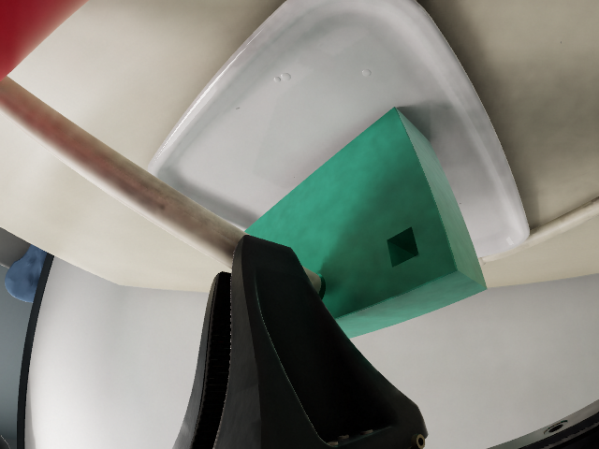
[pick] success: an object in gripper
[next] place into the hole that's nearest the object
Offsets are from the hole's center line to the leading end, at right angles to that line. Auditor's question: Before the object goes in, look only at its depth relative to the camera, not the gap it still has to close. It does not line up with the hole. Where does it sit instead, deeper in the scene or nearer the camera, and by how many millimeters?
Nearer the camera, 3.2 mm
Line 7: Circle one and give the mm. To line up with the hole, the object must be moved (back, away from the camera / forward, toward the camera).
Back, away from the camera, 3.2 mm
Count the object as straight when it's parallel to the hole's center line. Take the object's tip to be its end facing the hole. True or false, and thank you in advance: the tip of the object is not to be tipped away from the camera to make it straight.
False
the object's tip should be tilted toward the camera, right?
no
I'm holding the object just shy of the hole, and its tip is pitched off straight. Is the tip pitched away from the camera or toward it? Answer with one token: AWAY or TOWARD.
TOWARD
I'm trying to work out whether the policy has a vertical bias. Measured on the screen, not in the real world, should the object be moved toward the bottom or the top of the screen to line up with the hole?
Top
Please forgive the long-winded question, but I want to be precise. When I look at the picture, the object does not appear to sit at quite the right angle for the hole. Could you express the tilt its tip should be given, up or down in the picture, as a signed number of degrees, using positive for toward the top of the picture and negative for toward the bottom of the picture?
+11°
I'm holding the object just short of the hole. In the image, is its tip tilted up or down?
Down
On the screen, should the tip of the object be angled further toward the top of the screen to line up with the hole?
Yes
